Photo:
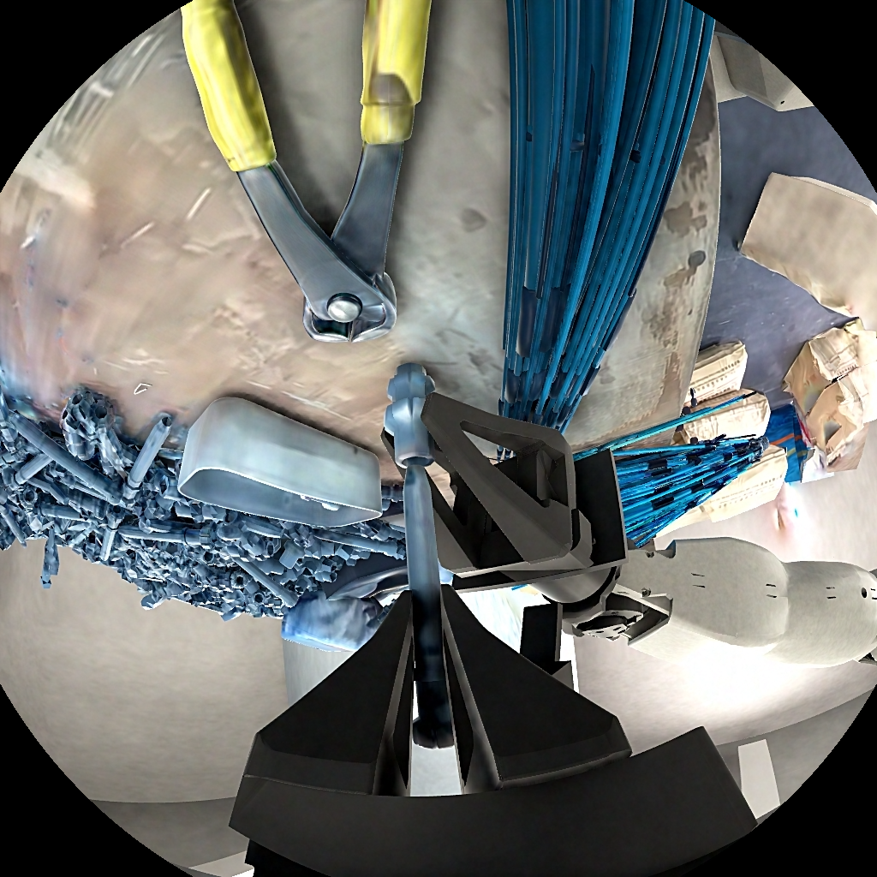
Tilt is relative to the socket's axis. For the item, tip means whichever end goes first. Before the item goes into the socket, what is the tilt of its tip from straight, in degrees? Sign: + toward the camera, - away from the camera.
-4°
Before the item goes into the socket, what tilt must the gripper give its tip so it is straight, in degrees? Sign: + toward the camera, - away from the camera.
+4°
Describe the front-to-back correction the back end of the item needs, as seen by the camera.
Leaning away from the camera
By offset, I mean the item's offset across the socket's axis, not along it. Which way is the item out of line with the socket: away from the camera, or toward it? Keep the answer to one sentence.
It is out of line away from the camera.
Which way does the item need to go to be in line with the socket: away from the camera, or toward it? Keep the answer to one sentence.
It needs to go toward the camera.
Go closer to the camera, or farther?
Closer.
